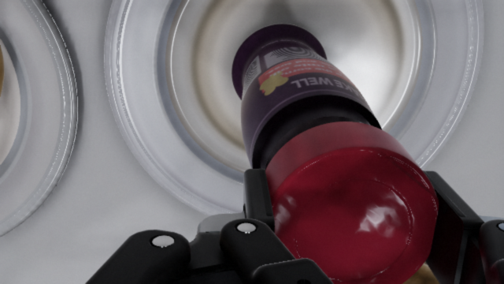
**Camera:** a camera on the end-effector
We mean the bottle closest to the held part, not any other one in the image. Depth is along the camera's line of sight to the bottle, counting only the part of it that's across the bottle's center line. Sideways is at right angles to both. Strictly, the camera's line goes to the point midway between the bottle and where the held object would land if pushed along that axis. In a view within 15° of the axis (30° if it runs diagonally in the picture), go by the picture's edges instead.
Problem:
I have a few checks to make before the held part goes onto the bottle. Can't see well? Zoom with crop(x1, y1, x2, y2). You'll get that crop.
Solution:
crop(210, 34, 460, 284)
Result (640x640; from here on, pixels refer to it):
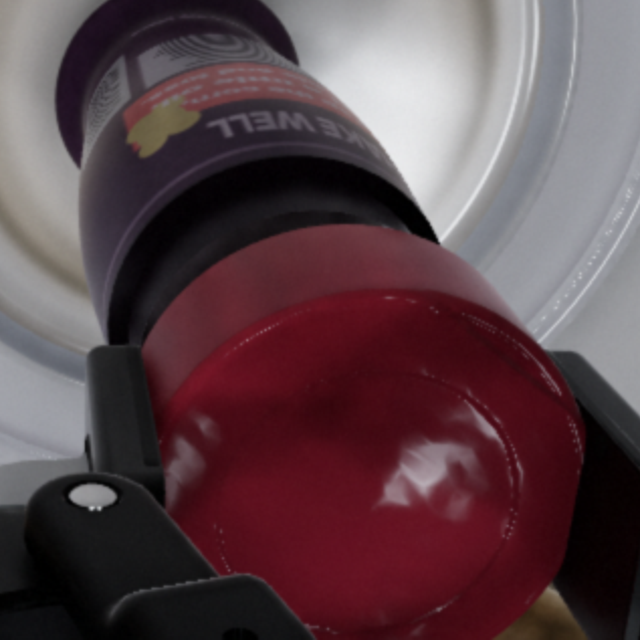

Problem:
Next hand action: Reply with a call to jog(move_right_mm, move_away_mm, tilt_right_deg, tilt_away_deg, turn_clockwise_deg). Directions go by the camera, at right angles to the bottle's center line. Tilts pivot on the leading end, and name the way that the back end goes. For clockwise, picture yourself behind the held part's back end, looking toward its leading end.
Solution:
jog(-0.4, -0.1, 1, 5, 0)
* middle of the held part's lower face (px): x=328, y=415
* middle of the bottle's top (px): x=299, y=359
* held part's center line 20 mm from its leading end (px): x=364, y=502
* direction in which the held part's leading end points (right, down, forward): [-0.05, -0.38, 0.92]
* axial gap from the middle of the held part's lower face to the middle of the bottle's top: 13.9 mm
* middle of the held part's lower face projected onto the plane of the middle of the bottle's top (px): x=302, y=358
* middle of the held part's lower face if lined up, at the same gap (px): x=325, y=415
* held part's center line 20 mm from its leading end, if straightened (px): x=374, y=512
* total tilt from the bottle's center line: 5°
